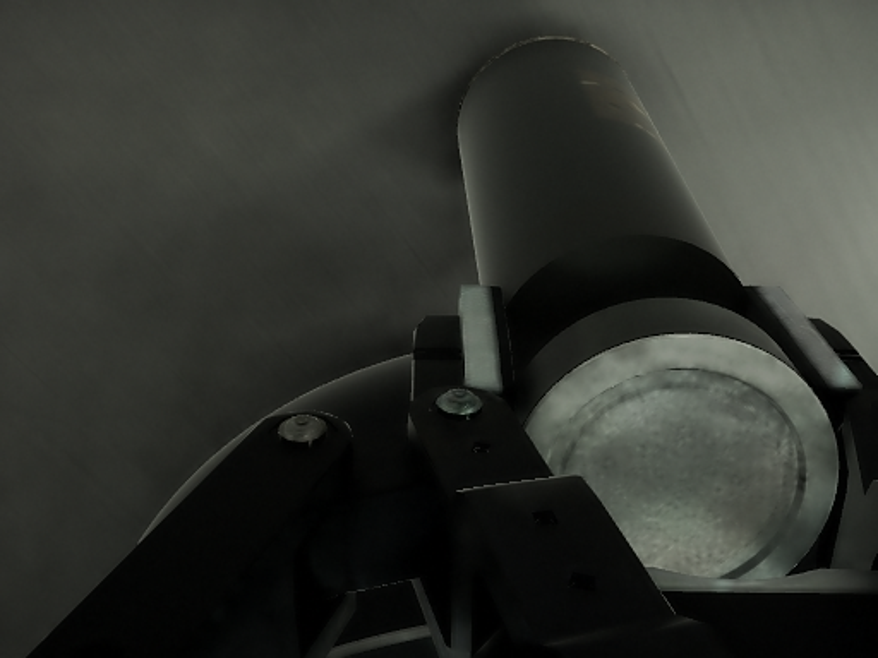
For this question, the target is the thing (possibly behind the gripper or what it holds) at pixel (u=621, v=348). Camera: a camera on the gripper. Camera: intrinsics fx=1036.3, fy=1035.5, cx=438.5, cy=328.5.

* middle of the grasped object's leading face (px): (652, 439)
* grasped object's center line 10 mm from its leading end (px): (667, 476)
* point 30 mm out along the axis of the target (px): (663, 479)
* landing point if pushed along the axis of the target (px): (619, 337)

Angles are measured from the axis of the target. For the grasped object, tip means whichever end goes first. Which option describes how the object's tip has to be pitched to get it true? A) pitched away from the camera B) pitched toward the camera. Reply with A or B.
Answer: B

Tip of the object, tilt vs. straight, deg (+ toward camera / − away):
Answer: -13°

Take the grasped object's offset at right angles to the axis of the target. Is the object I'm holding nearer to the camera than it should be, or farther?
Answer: It's nearer than it should be.

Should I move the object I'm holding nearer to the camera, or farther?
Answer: I should move it farther.
